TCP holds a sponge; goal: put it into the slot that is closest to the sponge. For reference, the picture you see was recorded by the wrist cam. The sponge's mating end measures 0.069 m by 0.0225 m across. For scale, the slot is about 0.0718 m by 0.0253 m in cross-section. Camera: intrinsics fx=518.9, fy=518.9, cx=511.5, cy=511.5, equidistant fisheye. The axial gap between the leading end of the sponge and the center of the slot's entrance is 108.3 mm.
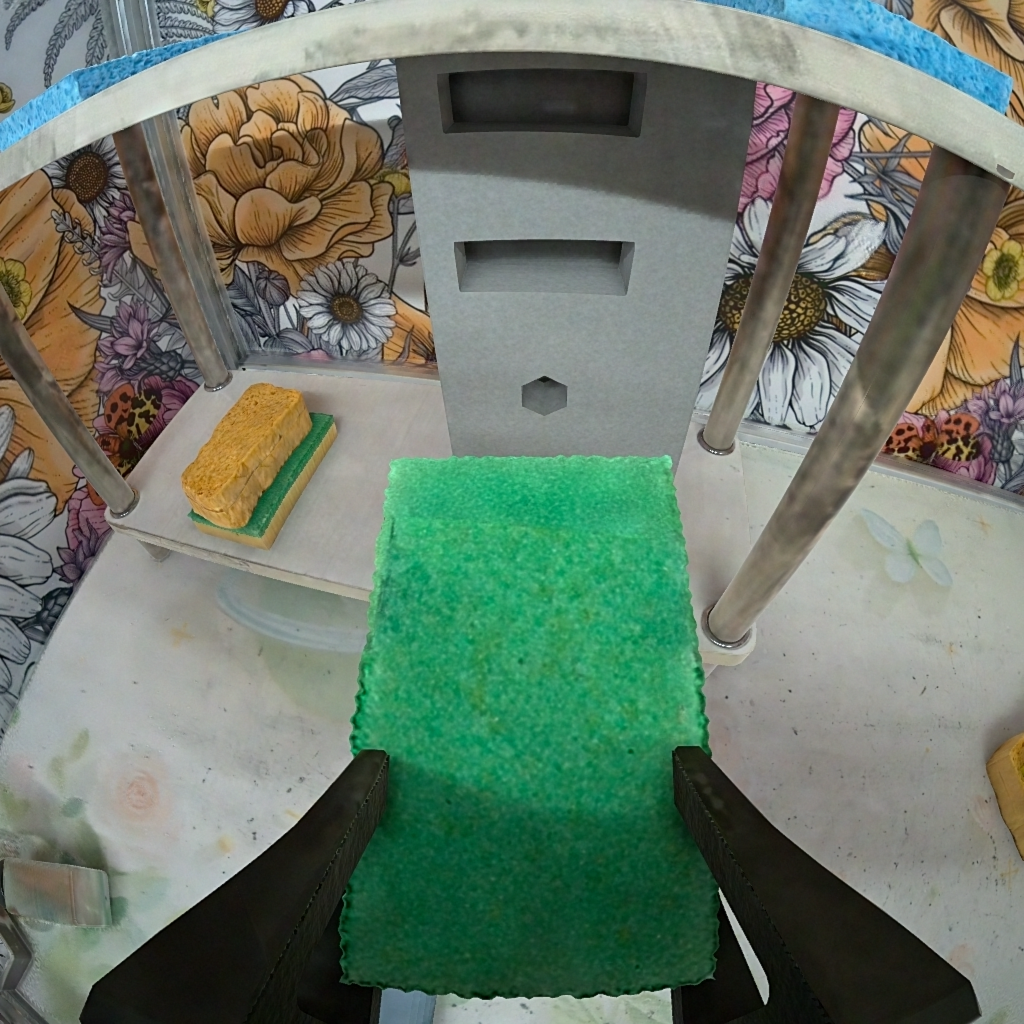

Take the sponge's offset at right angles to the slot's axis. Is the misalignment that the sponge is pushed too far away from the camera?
Yes
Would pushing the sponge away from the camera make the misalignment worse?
Yes
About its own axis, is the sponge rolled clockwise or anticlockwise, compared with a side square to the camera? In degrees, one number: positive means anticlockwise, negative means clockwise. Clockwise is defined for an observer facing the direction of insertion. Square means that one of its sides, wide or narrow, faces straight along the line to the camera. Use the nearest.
+1
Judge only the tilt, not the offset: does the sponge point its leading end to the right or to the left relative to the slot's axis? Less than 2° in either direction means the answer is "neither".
neither
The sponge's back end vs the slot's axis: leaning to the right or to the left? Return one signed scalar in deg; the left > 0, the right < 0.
-1
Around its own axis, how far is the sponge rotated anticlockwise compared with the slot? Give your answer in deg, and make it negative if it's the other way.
0
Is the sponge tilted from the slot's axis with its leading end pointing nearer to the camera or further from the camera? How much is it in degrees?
nearer, 6°
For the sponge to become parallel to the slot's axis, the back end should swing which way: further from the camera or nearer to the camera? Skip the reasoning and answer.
nearer
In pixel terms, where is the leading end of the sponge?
(529,479)
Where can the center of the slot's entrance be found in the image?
(544,267)
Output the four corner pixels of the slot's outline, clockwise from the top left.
(453,241), (634,241), (629,295), (459,295)
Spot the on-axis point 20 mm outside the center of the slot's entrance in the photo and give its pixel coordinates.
(545,289)
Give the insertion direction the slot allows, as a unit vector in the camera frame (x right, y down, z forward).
[0.04, -0.78, 0.62]
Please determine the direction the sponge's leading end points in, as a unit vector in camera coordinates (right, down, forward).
[0.02, -0.85, 0.53]
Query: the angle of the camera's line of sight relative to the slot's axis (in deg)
25°
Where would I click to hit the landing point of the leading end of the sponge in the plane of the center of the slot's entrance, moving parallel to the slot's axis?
(533,285)
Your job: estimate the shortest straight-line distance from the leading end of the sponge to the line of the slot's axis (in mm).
9.6 mm
